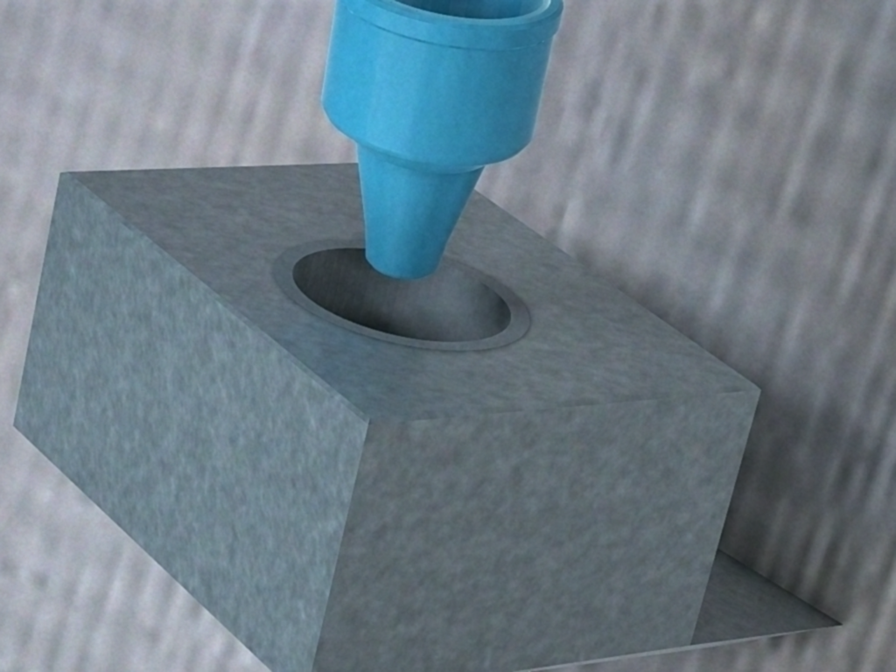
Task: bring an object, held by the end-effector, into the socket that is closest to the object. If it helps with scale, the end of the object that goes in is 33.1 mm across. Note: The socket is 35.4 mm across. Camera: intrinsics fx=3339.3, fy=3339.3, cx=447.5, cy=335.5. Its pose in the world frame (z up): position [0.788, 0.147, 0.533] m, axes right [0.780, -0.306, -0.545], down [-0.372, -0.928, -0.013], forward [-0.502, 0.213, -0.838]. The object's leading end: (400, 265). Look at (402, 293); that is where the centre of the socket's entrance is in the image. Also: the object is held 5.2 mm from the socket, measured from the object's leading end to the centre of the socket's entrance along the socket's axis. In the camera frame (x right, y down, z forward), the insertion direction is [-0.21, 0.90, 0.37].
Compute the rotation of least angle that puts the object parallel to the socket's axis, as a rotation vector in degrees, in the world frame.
[-3, 3, 0]

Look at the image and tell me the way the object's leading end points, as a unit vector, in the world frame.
[-0.68, -0.68, -0.28]

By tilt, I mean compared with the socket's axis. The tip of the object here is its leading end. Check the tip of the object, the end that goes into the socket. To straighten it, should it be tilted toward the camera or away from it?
Toward the camera

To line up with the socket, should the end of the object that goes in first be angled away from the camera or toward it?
toward

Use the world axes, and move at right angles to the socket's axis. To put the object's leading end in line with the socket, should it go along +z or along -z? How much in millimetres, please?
-z, 1.9 mm

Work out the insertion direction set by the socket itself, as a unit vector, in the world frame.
[-0.69, -0.69, -0.21]

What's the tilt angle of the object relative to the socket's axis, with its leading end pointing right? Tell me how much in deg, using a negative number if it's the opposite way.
3

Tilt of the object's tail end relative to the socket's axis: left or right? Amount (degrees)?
Left, 3°

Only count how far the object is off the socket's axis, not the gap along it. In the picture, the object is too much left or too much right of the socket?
Too much left
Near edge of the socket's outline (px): (392, 334)
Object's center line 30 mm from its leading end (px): (432, 90)
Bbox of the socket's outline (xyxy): [292, 248, 510, 341]
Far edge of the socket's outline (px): (410, 255)
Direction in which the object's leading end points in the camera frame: [-0.16, 0.89, 0.43]
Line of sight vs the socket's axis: 69°
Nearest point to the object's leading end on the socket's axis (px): (408, 264)
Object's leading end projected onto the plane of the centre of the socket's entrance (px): (394, 295)
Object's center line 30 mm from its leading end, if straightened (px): (441, 88)
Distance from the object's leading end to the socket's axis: 2.0 mm
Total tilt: 5°
